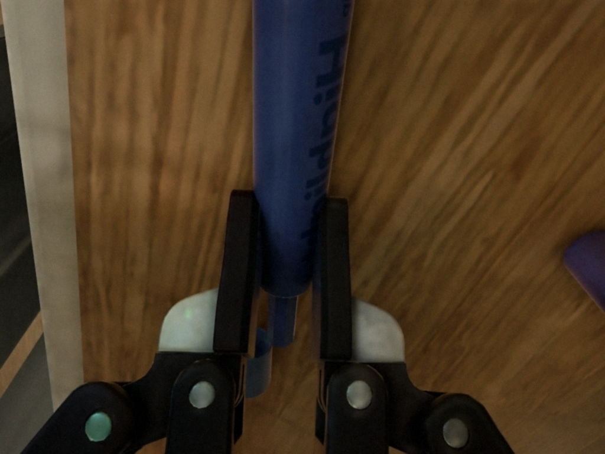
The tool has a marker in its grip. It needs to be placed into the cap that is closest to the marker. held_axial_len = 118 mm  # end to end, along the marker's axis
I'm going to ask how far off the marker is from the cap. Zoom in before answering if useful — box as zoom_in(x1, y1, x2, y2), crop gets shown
zoom_in(180, 220, 390, 430)
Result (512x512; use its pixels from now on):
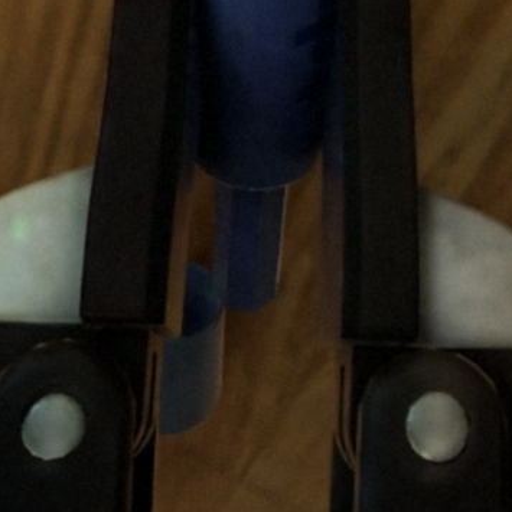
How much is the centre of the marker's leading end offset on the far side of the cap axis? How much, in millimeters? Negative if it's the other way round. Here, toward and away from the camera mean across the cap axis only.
-8.9
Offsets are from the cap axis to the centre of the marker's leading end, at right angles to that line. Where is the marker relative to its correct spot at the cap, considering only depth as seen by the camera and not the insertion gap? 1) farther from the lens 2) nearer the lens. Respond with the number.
2
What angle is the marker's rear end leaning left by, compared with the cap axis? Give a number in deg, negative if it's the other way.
+5
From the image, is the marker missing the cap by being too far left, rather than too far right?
No
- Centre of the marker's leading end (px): (245, 283)
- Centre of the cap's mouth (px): (176, 298)
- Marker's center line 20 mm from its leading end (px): (252, 179)
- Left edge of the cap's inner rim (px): (132, 292)
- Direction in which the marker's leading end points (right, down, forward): [-0.08, 0.80, 0.60]
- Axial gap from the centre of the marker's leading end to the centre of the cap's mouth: 17.3 mm
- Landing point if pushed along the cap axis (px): (231, 358)
